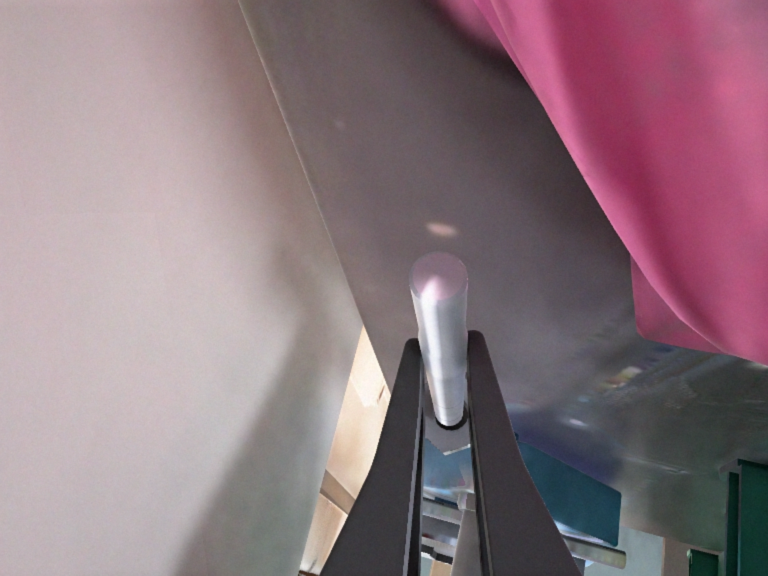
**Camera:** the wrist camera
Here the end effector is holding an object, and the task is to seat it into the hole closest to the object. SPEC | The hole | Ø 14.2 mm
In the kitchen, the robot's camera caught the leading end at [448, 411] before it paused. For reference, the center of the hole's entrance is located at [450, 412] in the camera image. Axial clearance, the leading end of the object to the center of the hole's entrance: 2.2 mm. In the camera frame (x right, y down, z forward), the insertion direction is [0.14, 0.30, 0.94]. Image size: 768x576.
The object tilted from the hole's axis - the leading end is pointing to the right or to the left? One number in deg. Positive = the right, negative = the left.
-1.0
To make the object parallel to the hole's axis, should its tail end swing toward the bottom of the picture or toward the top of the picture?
down
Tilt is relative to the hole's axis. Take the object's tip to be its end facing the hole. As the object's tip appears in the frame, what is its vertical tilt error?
Tip tilted down
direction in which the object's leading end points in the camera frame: [0.12, 0.36, 0.92]
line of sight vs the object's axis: 9.1°
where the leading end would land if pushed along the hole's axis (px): [449, 412]
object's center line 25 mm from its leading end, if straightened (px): [446, 405]
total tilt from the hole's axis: 3.9°
